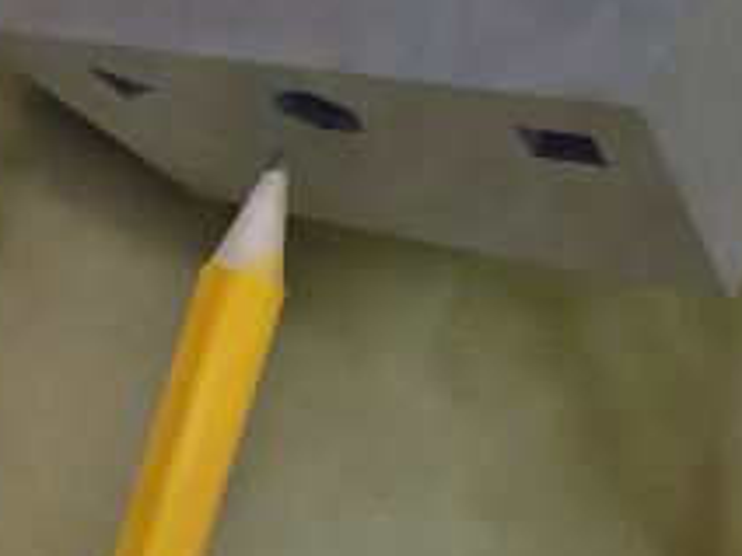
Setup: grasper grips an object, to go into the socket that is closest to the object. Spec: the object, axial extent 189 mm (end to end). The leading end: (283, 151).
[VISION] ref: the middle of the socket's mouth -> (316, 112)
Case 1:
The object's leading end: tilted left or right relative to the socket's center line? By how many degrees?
left, 2 deg
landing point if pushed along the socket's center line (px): (300, 103)
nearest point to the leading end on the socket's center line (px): (300, 159)
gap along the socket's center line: 4.3 mm
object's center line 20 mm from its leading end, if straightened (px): (207, 369)
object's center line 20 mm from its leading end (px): (215, 372)
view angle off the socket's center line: 74 deg
